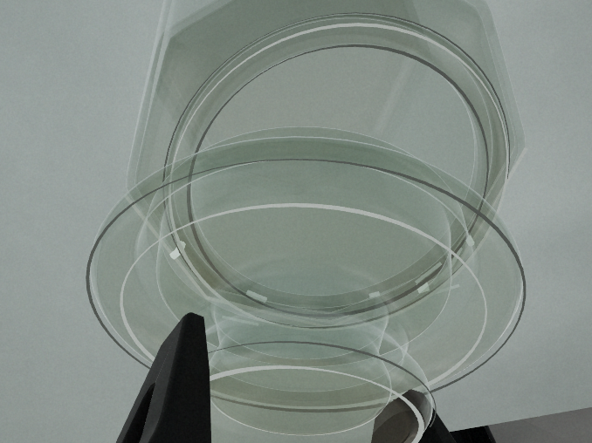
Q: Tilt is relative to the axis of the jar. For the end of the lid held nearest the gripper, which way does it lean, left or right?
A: left
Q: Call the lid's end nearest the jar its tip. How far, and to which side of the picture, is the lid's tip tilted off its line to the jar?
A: 14° to the right
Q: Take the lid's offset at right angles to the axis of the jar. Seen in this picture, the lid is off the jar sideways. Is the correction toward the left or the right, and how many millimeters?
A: Toward the right, 12.2 mm
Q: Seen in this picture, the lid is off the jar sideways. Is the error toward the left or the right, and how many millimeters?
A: Toward the left, 12.2 mm
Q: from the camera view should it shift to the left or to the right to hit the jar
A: to the right
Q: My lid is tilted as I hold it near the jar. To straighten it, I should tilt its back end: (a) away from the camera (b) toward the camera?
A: b
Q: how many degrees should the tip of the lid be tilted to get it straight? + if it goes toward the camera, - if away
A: -15°
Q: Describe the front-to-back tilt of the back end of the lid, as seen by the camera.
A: Leaning away from the camera
